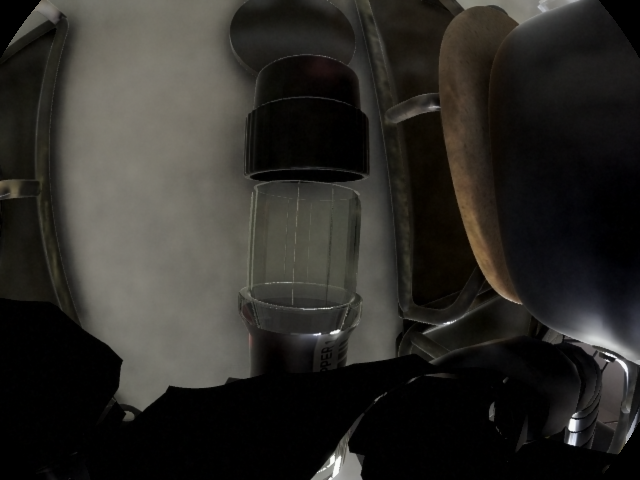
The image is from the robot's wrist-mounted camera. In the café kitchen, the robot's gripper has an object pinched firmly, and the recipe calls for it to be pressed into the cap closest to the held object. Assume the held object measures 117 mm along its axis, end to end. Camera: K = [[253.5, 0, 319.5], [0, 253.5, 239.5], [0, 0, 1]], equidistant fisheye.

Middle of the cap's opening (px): [306, 177]
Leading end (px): [306, 191]
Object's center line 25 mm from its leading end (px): [302, 264]
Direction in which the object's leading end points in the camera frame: [0.06, -1.00, -0.01]
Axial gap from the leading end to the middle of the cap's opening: 5.0 mm
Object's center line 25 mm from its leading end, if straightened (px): [306, 263]
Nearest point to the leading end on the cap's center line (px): [306, 191]
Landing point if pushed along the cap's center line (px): [306, 177]
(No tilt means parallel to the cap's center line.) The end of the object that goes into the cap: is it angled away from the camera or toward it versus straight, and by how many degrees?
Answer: Away from the camera, 7°
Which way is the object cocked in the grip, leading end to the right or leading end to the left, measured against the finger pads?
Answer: Left
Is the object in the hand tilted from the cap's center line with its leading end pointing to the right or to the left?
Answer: Right
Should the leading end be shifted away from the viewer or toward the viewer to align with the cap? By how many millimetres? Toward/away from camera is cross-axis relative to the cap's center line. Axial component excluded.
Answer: Can't tell exactly from this view: probably between 7.0 mm toward and 6.0 mm away. A closer look or another angle would help.
